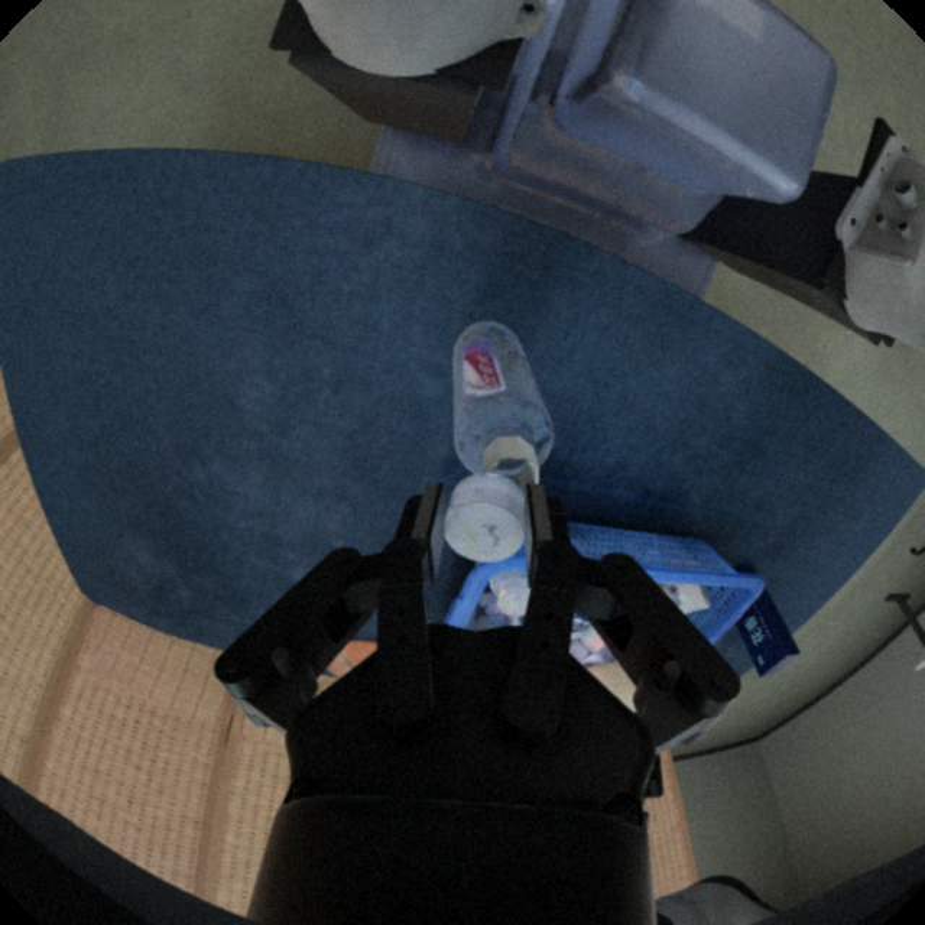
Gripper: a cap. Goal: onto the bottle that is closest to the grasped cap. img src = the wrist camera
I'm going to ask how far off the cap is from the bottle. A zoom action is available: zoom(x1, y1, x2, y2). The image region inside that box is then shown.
zoom(390, 420, 580, 610)
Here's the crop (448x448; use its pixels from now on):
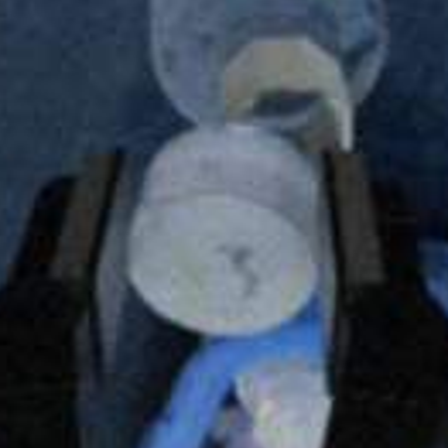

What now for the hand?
Swing the cap's back end 10° to the right and 6° away from the viewer, pivoting on its leading end. Move the cap 12.1 mm to the right and 3.1 mm away from the viewer. Then guide it straight on.
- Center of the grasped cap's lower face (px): (233, 194)
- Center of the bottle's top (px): (287, 139)
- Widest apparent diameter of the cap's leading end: 176 px
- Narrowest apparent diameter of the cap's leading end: 140 px
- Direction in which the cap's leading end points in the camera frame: [0.15, -0.52, 0.84]
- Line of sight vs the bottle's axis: 39°
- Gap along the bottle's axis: 17.4 mm
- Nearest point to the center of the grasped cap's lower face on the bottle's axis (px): (299, 196)
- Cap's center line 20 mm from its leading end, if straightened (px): (242, 271)
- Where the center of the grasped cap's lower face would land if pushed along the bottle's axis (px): (226, 137)
